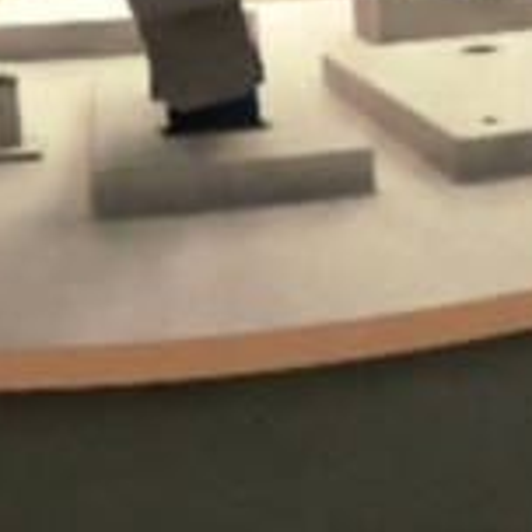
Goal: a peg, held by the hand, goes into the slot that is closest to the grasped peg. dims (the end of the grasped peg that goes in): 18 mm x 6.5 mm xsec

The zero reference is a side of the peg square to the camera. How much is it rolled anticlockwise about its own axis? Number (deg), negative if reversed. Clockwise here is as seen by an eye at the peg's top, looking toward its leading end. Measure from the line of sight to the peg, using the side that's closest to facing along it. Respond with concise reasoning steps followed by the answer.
Across its leading end, its midline runs from [169, 127] to [259, 116]
Square to the camera, that would run from [169, 126] to [259, 117]
So it's rolled about 2° anticlockwise
Answer: +2
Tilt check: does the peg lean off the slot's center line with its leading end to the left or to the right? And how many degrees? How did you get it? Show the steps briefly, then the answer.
Leading end at [214, 121]
10 mm back along its center line: [209, 75]
If it were straight, that would be at [211, 72]
The difference has a component of 2.1 px to the left
At about 5.14 px/mm, that's 2.1 / 5.14 = 0.4 mm
Its top leans asin(0.4 / 10) = 2° that way, so its leading end points to the right
Answer: 2 deg right
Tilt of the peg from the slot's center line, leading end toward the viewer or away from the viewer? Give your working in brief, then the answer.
If it were straight, the peg would be seen about 77° from end-on
It's seen about 66° from end-on
Its top leans 77 - 66 = 11° toward the viewer, so its leading end points away from the viewer
Answer: away
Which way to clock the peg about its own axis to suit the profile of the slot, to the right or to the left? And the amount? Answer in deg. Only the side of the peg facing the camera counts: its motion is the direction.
3 deg right
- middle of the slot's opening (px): [214, 128]
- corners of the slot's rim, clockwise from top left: [161, 127], [261, 119], [268, 128], [164, 137]
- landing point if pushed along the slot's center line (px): [214, 127]
